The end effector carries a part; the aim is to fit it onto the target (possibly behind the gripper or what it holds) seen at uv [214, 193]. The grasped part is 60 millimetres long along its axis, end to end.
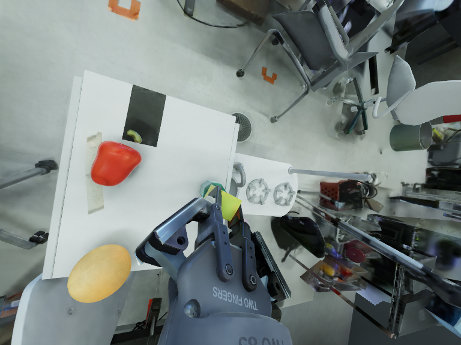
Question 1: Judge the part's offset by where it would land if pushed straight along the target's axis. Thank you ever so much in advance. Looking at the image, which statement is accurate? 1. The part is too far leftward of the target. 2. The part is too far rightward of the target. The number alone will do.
1
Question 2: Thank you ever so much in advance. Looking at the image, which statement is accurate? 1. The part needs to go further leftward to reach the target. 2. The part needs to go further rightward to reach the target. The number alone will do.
2
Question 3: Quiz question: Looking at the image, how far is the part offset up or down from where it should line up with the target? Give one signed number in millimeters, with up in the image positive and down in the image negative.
-2.6 mm
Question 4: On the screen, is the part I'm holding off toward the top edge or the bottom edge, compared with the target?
bottom
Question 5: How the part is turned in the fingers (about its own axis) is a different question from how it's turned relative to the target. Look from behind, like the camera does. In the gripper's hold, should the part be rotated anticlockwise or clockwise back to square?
It should be rotated clockwise by 6 degrees.
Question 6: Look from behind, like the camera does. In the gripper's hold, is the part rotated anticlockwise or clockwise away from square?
It's rotated anticlockwise by 6 degrees.
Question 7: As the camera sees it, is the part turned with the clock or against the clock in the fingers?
against
